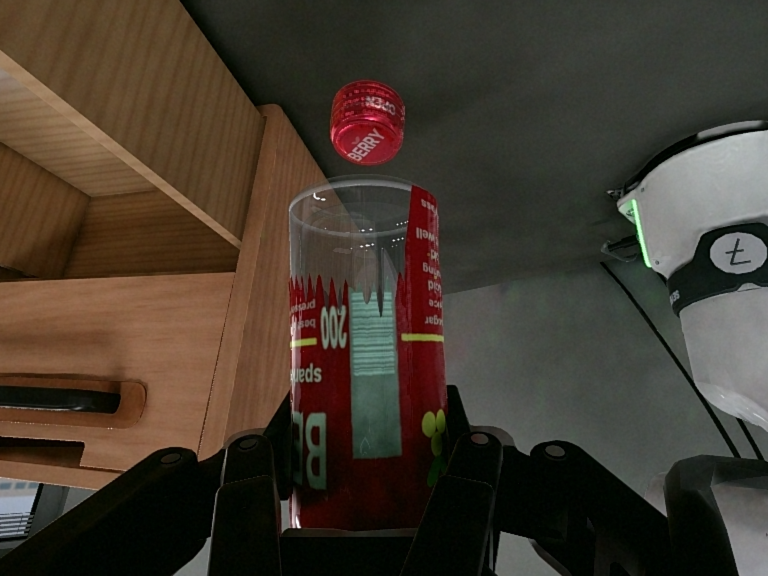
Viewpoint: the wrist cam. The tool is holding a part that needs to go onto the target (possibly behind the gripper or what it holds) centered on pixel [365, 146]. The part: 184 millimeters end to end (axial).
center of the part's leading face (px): (363, 201)
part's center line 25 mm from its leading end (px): (365, 267)
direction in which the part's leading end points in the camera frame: [-0.04, -0.98, 0.19]
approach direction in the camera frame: [0.06, -0.94, 0.34]
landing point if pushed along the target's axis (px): (367, 155)
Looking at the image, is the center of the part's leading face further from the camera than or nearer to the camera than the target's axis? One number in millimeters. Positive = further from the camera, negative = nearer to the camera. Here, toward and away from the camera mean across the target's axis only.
+4.9
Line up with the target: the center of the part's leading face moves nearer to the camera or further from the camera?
nearer
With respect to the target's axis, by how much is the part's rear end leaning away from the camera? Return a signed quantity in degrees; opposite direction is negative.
+9
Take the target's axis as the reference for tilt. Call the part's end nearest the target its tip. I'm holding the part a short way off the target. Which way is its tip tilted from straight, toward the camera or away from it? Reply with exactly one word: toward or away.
toward
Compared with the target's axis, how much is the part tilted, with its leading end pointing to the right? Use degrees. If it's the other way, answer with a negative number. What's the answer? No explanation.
-6
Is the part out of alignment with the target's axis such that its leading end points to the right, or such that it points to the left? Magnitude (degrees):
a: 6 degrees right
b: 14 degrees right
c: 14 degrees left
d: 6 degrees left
d
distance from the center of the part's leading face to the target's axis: 5.0 mm
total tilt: 11 degrees
